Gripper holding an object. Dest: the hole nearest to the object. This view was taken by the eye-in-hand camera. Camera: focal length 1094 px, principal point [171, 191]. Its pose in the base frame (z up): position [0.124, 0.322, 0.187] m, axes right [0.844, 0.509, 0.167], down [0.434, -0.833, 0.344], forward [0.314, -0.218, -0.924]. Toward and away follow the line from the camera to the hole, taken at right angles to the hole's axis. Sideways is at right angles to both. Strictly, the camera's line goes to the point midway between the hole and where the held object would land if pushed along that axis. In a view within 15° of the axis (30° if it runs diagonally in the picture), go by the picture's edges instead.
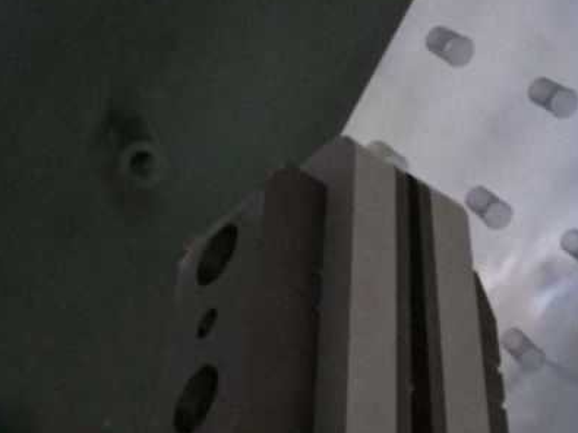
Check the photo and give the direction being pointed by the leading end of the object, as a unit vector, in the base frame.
[-0.02, -0.22, -0.98]
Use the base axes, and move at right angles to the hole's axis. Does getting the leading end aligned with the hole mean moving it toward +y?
No
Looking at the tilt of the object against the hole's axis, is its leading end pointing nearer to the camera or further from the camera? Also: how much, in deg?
Unclear from this view: probably between 11 degrees nearer and 54 degrees further. I'd look again from closer, or from another side.
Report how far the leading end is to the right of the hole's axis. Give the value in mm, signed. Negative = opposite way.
1.7
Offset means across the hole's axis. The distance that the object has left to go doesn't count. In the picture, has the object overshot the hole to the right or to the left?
It has overshot to the right.
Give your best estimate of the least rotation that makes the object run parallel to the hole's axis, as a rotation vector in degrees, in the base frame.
[13, -1, 0]
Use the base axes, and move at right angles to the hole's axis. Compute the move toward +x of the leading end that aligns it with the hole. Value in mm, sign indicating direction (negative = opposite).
-1.1
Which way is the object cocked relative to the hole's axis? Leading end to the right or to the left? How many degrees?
Unclear from this view: somewhere between 67 degrees left and 2 degrees left. A closer look or another angle would help.
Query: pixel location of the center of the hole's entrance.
[142, 164]
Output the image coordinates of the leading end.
[190, 240]
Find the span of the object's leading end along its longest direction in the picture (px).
18 px
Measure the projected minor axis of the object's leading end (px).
17 px
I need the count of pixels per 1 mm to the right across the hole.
6.1
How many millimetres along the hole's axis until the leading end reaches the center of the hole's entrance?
34.4 mm
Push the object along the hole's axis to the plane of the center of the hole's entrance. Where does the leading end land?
[152, 160]
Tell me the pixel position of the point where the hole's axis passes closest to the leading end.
[178, 245]
